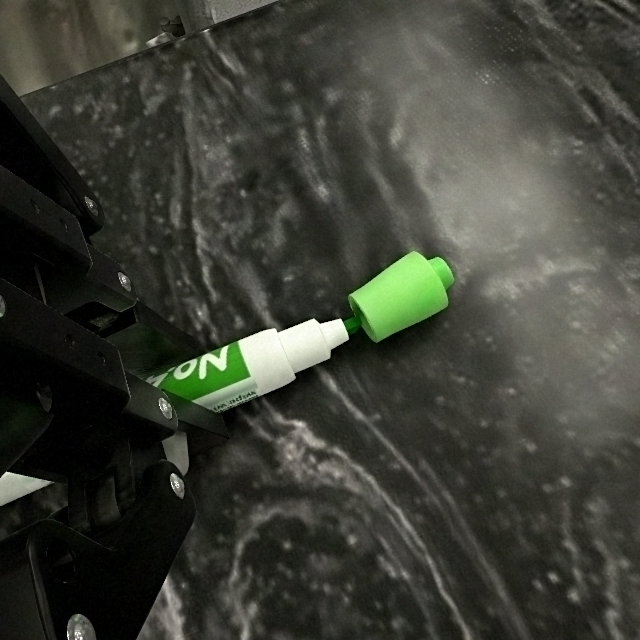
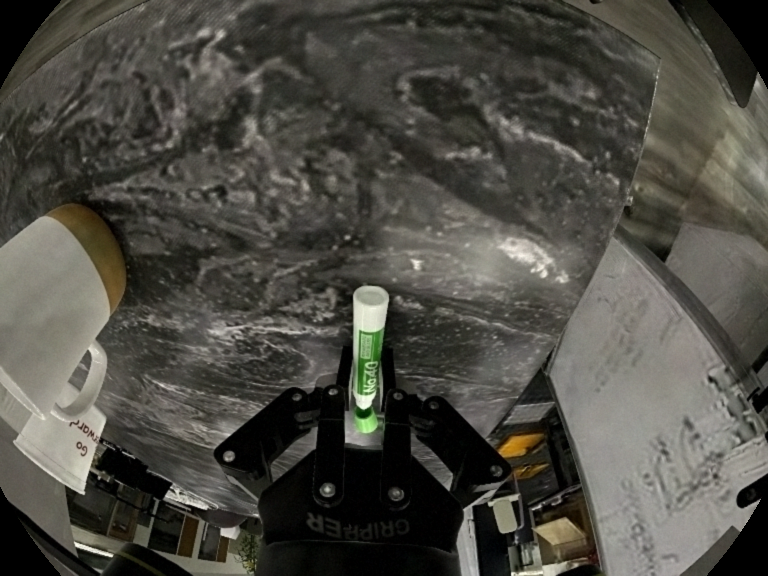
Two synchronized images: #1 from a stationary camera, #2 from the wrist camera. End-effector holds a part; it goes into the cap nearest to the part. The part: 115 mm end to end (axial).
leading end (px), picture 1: (360, 321)
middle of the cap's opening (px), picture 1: (362, 319)
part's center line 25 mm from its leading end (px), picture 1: (278, 354)
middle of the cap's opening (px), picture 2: (363, 411)
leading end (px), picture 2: (363, 410)
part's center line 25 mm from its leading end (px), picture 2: (364, 393)
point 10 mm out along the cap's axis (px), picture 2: (361, 404)
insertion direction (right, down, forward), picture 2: [0.07, 0.80, 0.60]
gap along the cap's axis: 0.0 cm
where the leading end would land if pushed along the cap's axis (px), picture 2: (363, 410)
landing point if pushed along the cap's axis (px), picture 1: (362, 320)
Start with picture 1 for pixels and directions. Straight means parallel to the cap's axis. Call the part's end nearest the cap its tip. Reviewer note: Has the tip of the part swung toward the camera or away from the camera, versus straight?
The tip has swung 3° toward the camera.
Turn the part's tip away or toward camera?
away
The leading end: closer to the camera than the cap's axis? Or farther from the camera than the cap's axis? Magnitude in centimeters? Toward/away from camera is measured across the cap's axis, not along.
0.0 cm
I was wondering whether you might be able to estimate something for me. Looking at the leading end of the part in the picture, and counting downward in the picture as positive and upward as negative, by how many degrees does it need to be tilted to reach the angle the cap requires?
-8°
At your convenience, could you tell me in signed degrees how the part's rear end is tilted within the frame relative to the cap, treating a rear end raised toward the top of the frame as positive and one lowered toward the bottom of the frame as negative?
+8°
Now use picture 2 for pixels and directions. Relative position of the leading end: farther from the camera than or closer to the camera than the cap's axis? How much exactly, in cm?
0.1 cm farther
